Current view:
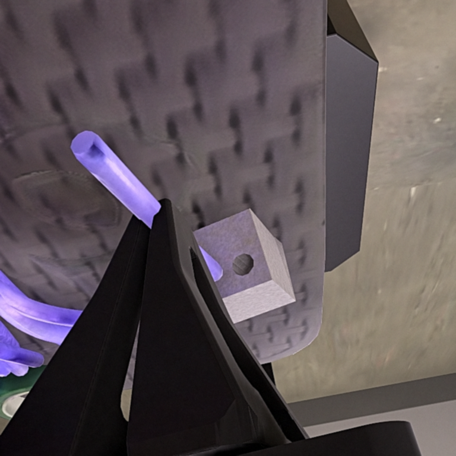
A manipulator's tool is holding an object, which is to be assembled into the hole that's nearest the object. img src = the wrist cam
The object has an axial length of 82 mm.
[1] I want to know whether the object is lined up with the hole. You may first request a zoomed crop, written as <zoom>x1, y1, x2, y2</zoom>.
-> <zoom>190, 240, 290, 340</zoom>
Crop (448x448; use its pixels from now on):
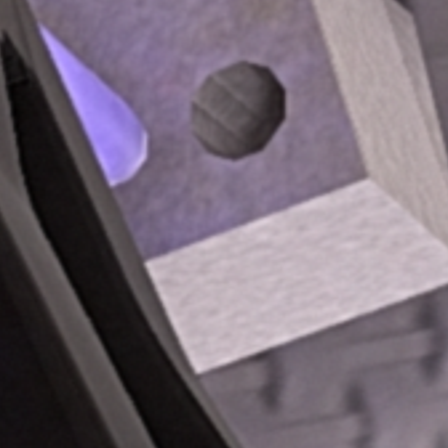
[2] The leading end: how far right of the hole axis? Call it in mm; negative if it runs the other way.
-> -8.5
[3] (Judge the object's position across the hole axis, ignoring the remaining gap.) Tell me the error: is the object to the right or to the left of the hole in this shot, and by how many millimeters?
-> To the left, 8.5 millimeters
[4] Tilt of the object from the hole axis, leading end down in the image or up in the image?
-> down
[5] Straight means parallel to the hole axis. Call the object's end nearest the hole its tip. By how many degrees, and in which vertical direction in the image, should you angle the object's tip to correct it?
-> 6° up
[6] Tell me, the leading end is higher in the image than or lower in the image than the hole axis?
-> lower
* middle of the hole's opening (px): x=238, y=110
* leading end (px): x=114, y=153
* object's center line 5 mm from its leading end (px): x=91, y=130
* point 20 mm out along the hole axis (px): x=151, y=37
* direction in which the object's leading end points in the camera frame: [0.33, 0.42, 0.84]
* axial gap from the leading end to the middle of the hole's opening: 4.8 mm
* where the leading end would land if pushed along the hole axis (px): x=136, y=168
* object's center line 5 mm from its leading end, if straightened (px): x=91, y=137
